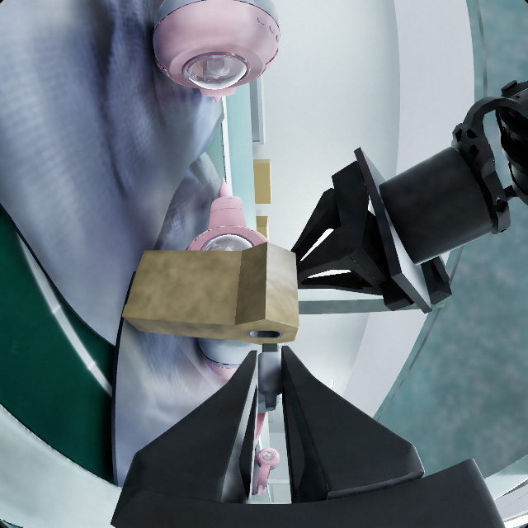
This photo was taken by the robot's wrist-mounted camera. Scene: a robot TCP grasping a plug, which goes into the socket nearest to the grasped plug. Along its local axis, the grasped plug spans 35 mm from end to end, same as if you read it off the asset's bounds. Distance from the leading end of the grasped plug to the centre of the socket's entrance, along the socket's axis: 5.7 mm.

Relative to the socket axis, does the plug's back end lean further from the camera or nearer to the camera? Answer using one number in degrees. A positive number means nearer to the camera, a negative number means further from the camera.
18
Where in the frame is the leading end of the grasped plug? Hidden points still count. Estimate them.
(270,344)
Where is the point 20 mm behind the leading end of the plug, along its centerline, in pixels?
(270,379)
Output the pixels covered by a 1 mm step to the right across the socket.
2.0
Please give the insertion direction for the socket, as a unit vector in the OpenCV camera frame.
[0.03, -0.79, 0.61]
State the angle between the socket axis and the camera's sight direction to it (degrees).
68
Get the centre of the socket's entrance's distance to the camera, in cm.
13.0 cm
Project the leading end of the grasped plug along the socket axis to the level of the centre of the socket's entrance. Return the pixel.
(270,334)
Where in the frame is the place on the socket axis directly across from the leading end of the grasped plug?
(264,344)
